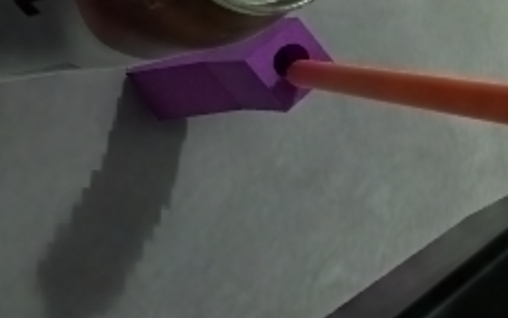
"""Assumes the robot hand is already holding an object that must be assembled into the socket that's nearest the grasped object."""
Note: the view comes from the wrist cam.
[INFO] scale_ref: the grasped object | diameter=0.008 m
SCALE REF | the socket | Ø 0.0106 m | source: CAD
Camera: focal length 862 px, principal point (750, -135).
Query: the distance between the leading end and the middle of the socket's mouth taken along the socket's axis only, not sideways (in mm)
4.0
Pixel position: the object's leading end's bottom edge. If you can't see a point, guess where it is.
(299, 86)
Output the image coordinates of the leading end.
(300, 72)
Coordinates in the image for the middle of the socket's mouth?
(291, 61)
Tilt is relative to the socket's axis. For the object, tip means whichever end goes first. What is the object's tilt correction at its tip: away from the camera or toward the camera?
The tip needs 5° toward the camera.
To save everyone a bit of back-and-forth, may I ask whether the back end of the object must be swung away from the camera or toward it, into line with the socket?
Away
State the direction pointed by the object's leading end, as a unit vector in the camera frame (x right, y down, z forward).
[-0.71, 0.11, 0.69]
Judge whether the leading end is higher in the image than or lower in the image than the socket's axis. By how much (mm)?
3.6 mm lower
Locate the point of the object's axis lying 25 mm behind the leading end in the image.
(331, 77)
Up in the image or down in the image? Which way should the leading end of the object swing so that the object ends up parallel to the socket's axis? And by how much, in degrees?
3 degrees down
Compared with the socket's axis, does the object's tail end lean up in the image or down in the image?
down
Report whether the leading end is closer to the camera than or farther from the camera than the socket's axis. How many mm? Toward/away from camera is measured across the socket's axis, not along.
1.3 mm farther
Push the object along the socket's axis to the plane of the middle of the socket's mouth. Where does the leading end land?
(294, 72)
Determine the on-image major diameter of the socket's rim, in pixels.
38
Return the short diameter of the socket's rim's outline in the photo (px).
33
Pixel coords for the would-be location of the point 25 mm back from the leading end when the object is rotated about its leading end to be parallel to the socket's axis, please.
(339, 72)
